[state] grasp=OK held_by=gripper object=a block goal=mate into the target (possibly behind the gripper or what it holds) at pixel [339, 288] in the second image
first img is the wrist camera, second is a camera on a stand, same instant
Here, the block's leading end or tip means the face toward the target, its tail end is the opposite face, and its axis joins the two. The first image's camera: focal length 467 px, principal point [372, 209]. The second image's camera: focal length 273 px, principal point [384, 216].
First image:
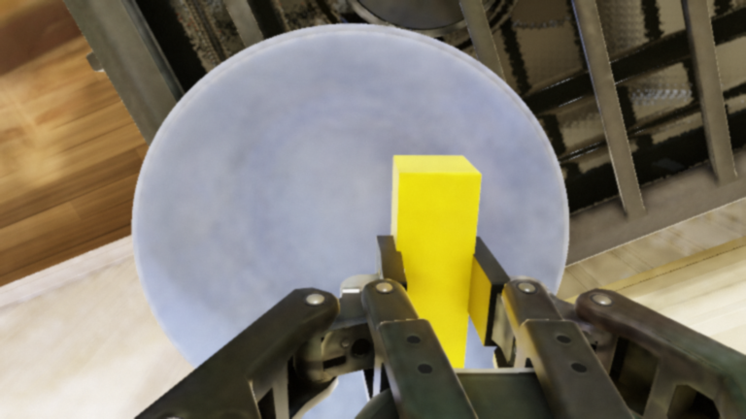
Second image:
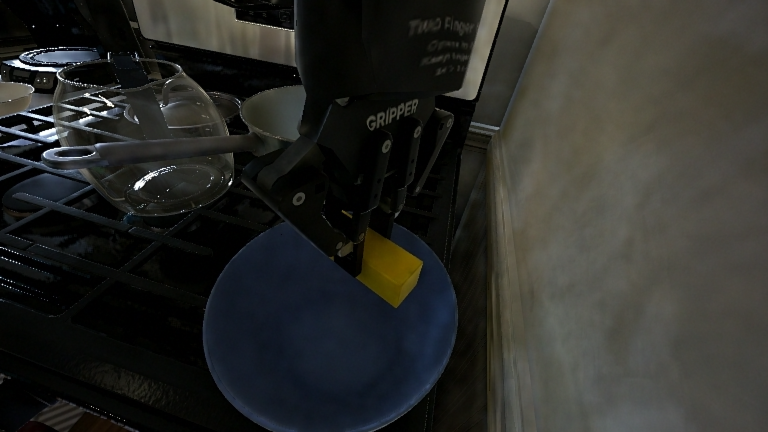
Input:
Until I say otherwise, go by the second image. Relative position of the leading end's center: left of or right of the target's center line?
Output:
Right
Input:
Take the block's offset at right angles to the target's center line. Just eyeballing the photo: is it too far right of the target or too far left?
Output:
It's too far right.
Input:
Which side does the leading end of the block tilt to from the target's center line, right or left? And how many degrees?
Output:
0.5° right
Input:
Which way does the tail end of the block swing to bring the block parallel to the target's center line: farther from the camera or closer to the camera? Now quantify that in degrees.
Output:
1.1° farther
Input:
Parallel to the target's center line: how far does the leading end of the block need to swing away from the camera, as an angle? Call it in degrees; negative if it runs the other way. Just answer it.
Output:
-1.1
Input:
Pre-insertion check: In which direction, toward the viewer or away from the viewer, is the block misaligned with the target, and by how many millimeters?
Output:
Away from the viewer, 20.3 mm
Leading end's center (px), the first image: [423, 256]
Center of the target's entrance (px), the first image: [355, 255]
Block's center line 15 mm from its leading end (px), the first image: [428, 273]
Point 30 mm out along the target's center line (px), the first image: [356, 292]
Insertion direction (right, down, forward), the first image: [-0.05, -0.31, 0.95]
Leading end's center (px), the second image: [364, 265]
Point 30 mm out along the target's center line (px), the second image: [339, 261]
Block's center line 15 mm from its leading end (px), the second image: [365, 252]
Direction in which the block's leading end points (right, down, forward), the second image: [-0.10, 0.74, 0.67]
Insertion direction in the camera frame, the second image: [-0.11, 0.75, 0.65]
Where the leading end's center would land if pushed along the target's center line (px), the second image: [364, 266]
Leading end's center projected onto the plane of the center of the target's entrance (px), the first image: [422, 255]
